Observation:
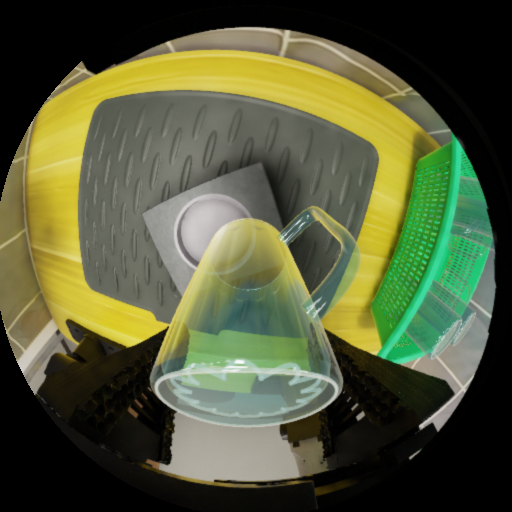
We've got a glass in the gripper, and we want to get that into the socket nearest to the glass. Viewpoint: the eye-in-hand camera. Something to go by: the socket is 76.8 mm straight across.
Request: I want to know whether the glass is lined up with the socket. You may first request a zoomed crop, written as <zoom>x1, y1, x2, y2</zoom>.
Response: <zoom>70, 120, 380, 430</zoom>
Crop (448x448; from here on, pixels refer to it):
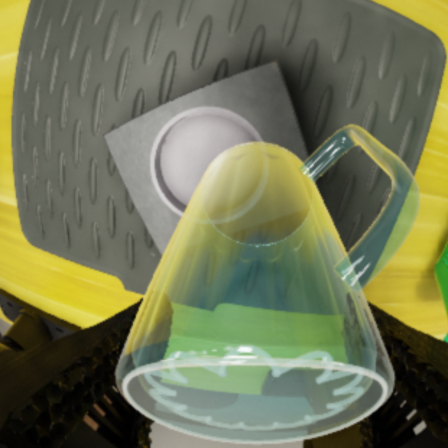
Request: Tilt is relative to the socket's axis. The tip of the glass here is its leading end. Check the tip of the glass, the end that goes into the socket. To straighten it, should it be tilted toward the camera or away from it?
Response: Away from it
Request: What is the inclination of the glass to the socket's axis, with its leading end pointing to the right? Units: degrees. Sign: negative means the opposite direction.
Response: 0.3
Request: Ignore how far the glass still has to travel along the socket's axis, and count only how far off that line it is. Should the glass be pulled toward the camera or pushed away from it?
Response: pulled
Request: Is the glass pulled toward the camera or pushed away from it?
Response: pushed
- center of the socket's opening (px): [207, 168]
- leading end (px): [257, 198]
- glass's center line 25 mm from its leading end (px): [256, 217]
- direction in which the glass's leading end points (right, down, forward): [-0.03, -0.41, 0.91]
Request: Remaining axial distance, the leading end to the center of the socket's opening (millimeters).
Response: Unclear from this far: roughly 7 to 26 mm. A closer look would settle it.
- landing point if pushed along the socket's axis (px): [257, 193]
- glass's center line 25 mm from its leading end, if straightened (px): [257, 214]
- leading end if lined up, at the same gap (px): [204, 172]
